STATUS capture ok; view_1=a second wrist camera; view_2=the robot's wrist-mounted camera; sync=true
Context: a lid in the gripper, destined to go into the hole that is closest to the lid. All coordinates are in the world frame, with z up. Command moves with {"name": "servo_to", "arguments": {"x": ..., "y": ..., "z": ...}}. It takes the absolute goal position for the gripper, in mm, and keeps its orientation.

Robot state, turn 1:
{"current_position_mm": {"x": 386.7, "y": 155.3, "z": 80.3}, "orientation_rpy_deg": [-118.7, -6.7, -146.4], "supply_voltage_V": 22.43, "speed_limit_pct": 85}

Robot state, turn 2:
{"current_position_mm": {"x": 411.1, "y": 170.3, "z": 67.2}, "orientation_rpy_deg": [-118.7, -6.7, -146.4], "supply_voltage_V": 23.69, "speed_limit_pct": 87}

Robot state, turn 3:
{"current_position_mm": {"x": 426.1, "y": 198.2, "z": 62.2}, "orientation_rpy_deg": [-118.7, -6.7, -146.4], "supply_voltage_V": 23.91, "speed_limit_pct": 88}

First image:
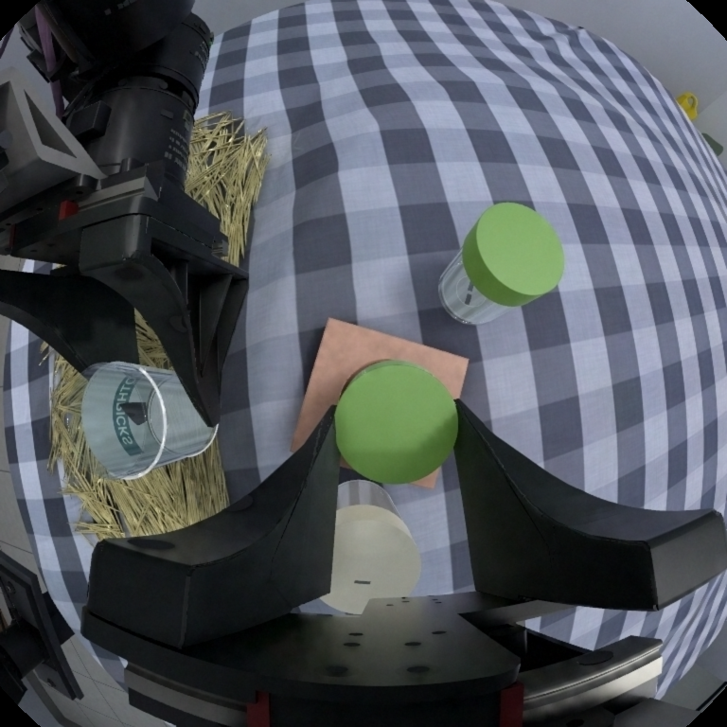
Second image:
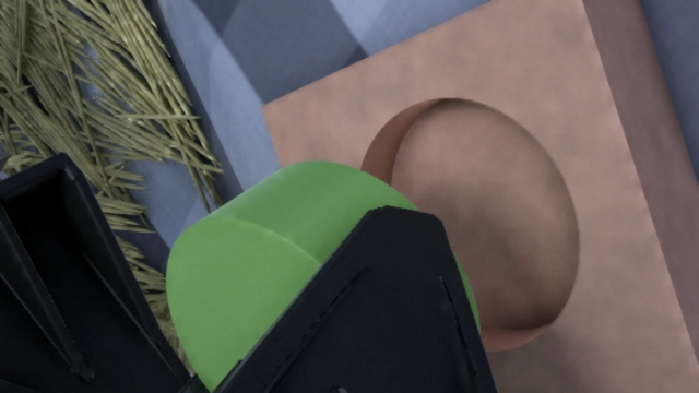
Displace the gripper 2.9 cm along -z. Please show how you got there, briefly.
Now at {"x": 426.1, "y": 198.2, "z": 62.2}
Move by {"x": 0.0, "y": 0.0, "z": -29.0}
x: 426.1 + 0.0 = 426.1
y: 198.2 + 0.0 = 198.2
z: 62.2 - 29.0 = 33.2
Final answer: {"name": "servo_to", "arguments": {"x": 426.1, "y": 198.2, "z": 33.2}}
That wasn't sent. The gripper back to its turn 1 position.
{"name": "servo_to", "arguments": {"x": 386.7, "y": 155.3, "z": 80.3}}
